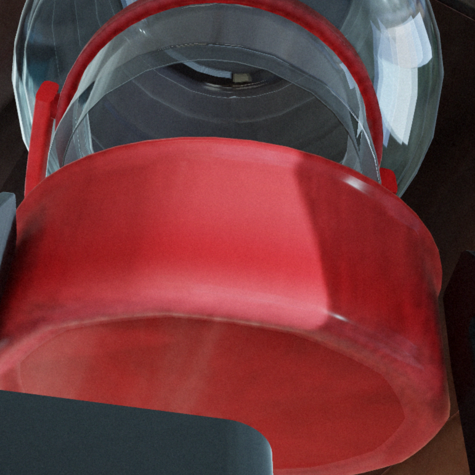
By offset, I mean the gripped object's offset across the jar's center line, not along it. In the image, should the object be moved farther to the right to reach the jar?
No
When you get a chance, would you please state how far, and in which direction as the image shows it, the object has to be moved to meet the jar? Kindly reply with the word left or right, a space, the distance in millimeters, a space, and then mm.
left 4 mm
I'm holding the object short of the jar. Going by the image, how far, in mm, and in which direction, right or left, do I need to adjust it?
4 mm, left
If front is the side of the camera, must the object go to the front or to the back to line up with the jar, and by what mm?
To the front, 3 mm.
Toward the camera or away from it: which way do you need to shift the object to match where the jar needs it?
Toward
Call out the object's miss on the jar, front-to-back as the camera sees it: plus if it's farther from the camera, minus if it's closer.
+3 mm
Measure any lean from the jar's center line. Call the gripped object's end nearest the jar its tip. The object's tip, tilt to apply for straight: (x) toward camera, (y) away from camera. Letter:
y
